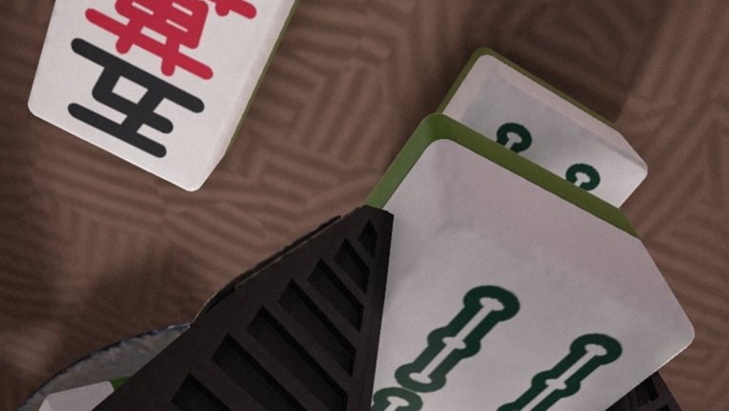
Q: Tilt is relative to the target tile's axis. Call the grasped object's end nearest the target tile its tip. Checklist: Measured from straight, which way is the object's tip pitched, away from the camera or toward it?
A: The tip is pitched 9° toward the camera.
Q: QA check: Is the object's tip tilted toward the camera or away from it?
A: The tip is tilted 9° toward the camera.
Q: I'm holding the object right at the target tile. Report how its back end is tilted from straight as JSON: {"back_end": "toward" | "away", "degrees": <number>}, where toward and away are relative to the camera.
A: {"back_end": "away", "degrees": 9}
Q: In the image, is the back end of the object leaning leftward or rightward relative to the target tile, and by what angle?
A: Rightward, 4°
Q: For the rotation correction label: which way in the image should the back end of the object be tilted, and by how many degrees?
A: Left, 4°
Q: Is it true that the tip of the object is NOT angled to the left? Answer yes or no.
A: no
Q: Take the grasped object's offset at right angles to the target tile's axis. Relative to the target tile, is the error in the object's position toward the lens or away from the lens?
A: Toward the lens
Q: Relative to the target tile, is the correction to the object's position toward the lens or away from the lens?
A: Away from the lens
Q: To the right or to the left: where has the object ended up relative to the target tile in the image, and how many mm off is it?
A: To the left, 11.2 mm
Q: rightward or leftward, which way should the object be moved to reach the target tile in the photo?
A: rightward
